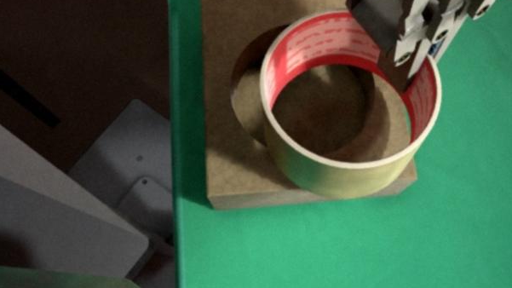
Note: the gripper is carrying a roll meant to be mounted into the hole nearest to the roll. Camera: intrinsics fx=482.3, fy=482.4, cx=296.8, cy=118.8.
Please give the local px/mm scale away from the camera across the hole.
1.6
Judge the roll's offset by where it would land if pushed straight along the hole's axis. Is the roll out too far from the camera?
No
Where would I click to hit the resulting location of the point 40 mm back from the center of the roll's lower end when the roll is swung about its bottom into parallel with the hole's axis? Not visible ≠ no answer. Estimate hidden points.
[351, 96]
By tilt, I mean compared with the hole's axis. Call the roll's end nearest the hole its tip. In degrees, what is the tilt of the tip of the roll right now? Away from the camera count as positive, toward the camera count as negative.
-4°
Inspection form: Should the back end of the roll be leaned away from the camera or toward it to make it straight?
The back end should be leaned 4° toward the camera.
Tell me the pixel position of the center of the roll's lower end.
[339, 125]
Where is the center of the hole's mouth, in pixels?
[303, 86]
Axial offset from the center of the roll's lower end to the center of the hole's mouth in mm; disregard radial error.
11.1 mm
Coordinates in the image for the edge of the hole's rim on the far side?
[320, 25]
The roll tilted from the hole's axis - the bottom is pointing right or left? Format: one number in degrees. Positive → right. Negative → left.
3
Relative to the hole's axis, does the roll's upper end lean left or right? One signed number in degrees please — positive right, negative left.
-3
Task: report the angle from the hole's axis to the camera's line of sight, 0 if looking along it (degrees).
24°
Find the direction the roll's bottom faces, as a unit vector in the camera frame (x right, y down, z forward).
[-0.02, 0.41, 0.91]
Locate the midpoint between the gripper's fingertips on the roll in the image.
[403, 68]
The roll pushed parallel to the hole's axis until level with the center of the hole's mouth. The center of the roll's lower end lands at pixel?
[337, 131]
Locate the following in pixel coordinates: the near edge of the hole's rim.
[283, 154]
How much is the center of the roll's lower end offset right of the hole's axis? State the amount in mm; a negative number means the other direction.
25.3
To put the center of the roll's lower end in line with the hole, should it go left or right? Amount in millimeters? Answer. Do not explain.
Left, 25.3 mm
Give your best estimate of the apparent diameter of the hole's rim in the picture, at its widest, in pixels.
145 px
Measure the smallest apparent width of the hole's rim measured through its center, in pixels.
133 px
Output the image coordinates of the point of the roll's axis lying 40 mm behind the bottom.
[348, 90]
